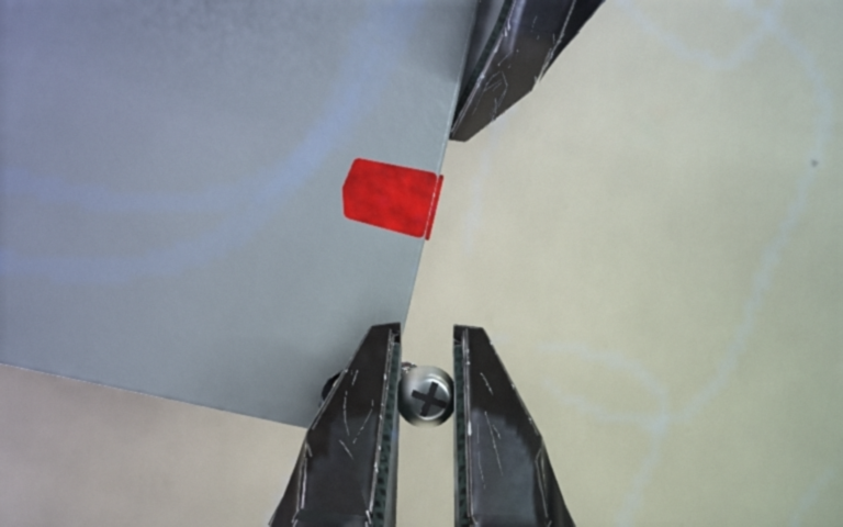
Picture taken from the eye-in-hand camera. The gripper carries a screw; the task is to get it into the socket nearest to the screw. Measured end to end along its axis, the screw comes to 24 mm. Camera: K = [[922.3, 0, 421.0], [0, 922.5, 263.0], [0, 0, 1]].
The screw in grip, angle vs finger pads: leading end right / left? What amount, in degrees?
9 degrees left
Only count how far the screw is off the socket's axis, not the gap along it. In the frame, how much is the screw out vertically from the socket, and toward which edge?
4 mm, toward the top edge
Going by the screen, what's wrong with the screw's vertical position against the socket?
It's high
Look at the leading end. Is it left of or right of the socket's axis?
right
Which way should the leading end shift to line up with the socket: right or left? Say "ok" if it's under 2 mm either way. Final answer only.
left
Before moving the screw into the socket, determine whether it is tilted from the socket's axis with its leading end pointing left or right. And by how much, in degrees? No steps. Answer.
0 degrees
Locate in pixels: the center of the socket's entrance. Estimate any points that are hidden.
(349, 400)
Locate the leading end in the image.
(404, 375)
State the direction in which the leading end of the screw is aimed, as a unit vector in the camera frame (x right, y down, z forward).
[-0.13, 0.01, 0.99]
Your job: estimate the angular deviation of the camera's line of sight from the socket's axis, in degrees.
9
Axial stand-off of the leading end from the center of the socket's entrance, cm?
Can't tell exactly from nearly end-on: probably 0 to 0.4 cm. A look from the side would help.
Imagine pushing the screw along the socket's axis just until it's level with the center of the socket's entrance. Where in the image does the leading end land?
(403, 374)
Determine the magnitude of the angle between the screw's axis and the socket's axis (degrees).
1
